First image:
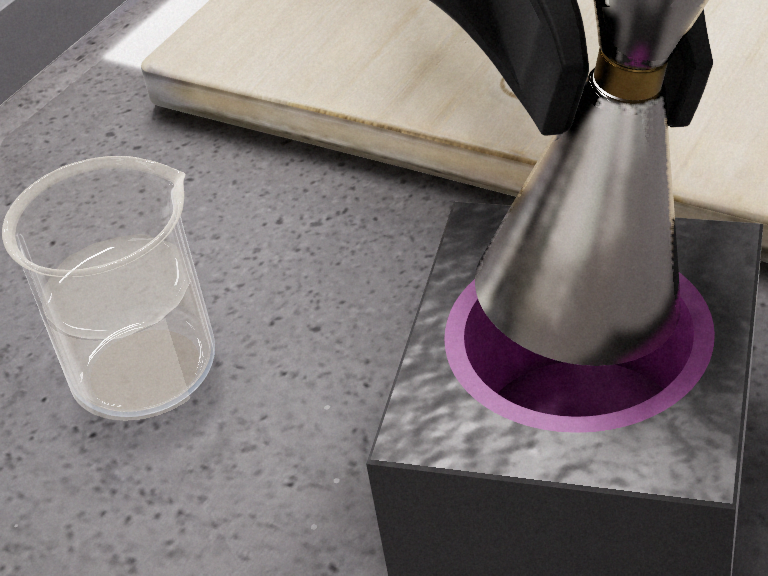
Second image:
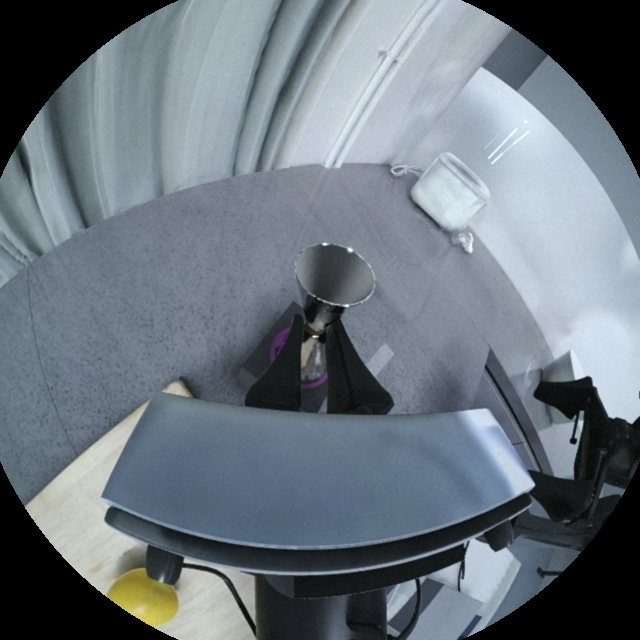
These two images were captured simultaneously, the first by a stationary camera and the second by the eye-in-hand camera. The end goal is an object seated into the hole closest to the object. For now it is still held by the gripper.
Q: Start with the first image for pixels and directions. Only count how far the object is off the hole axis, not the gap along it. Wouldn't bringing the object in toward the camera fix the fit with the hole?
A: Yes
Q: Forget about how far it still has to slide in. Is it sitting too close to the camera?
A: No
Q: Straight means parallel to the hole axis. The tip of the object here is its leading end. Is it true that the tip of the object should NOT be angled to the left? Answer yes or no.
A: yes
